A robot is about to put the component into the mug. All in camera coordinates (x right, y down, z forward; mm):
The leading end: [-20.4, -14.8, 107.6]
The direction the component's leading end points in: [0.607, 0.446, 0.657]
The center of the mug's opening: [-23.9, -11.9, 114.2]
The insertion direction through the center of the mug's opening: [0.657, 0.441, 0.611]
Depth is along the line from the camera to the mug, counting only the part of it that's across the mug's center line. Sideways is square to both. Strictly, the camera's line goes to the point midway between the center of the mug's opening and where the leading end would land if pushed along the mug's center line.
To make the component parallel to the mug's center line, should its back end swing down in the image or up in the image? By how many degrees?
Down, 2°

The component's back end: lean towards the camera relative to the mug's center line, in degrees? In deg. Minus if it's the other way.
3

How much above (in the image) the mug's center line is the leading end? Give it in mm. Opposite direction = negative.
4.2

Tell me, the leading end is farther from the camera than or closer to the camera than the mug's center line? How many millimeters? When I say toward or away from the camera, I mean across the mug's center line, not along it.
Closer, 6.1 mm
